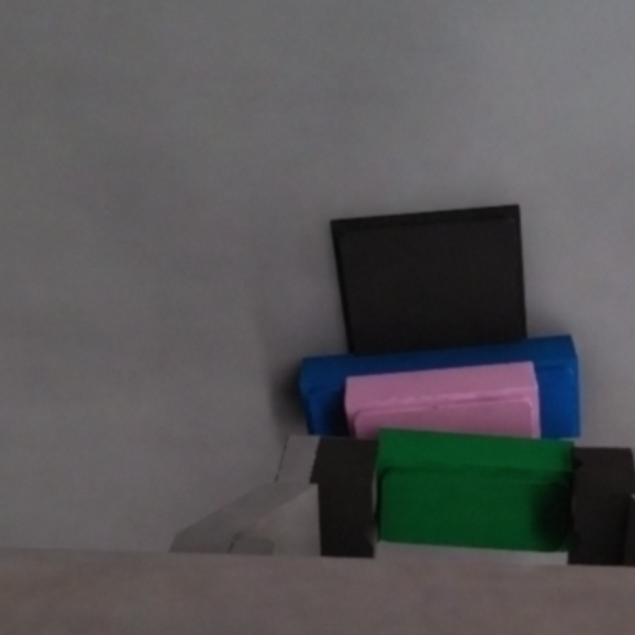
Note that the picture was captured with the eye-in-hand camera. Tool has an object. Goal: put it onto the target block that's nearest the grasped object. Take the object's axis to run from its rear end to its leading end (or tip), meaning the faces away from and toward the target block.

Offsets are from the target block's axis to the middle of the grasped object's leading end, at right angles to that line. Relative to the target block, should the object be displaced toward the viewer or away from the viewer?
Toward the viewer

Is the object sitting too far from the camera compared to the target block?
Yes

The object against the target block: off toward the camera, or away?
away

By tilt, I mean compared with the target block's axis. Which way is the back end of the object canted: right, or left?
It's canted left.

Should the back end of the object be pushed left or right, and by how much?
Right, 5°

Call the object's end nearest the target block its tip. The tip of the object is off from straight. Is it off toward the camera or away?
toward

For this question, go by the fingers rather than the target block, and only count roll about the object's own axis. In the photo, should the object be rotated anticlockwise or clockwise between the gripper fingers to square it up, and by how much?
It should be rotated 2° anticlockwise between the fingers.

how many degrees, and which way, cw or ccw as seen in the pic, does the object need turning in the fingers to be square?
2° ccw

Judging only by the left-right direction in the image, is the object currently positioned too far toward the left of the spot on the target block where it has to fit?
No

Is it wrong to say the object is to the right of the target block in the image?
No

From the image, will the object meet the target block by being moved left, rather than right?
Yes

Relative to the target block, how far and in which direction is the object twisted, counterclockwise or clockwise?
It's twisted 8° clockwise.
